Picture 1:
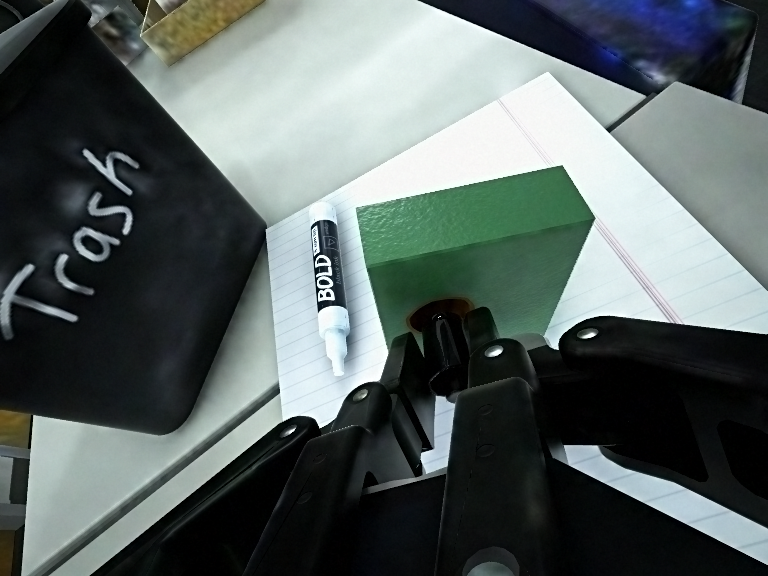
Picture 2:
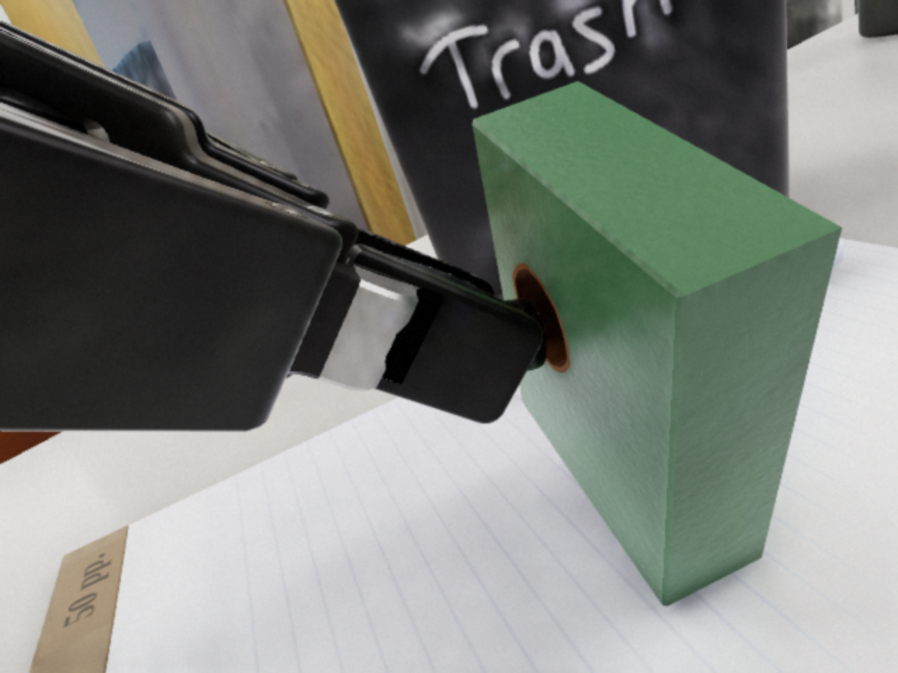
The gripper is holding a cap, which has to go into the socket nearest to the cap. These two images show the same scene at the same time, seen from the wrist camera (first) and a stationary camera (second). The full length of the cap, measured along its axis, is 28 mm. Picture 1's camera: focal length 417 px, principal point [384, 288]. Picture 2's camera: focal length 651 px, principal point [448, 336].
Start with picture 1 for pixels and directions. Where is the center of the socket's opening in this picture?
[440, 316]
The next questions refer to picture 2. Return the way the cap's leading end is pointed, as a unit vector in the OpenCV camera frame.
[0.95, -0.22, 0.23]
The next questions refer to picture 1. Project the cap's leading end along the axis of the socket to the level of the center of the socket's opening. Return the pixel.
[441, 320]
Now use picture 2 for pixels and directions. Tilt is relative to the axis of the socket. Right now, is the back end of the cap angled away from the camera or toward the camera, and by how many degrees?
Toward the camera, 5.3 degrees
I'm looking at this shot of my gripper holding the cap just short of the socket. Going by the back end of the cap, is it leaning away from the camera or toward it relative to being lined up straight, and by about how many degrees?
Toward the camera, 5.3°
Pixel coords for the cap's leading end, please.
[532, 332]
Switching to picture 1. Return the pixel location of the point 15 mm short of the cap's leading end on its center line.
[451, 361]
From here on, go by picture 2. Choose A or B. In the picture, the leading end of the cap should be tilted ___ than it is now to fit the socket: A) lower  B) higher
B
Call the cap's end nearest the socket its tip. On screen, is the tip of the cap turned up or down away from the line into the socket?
down
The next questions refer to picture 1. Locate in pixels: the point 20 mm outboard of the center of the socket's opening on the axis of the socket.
[455, 369]
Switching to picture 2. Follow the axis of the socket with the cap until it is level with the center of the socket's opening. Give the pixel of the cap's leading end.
[541, 328]
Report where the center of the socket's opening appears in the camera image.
[539, 318]
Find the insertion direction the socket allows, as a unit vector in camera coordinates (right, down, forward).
[0.91, -0.38, 0.15]
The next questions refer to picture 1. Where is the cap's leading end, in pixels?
[442, 325]
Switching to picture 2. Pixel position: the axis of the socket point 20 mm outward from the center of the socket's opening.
[450, 356]
